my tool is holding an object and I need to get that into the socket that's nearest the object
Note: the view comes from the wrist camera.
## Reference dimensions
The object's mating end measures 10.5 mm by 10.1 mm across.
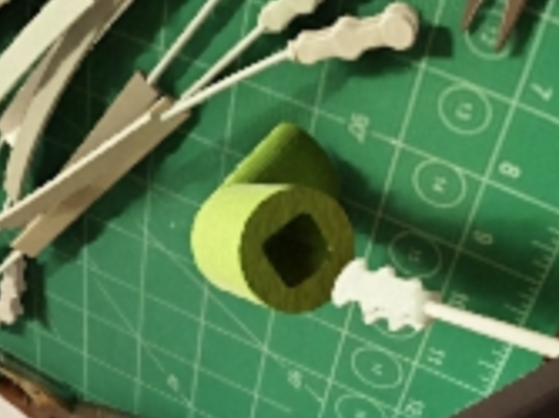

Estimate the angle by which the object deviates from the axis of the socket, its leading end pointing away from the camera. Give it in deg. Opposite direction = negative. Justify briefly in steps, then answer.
If it were straight, the object would be seen about 27° from end-on
It's seen about 25° from end-on
Its tail end leans 27 - 25 = 2° toward the camera, so its leading end points away from the camera
=> 2

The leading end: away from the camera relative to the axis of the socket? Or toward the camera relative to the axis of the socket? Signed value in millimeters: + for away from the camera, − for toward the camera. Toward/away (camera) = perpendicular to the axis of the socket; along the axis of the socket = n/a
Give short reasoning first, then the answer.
Leading end at (356,289), socket at (298,250)
Gap along the axis ≈ 25.0 mm
Pushed straight in, it lands at (308,275)
Its miss has a component of 15.6 px away from the camera
Scale that way ≈ 4.11 px/mm
Offset = 15.6 / 4.11 = 3.8 mm
=> 3.8

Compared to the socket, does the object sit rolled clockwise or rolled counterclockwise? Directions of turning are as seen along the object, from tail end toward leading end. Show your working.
Across its leading end, its midline runs from (347,306) to (366,272)
Matched to the socket, that would run from (341,301) to (371,277)
So it's rolled about 23° counterclockwise
=> Counterclockwise
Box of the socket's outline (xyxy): [258, 208, 336, 292]
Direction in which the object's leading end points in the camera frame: [-0.45, -0.12, 0.89]
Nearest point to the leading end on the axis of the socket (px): (346,261)
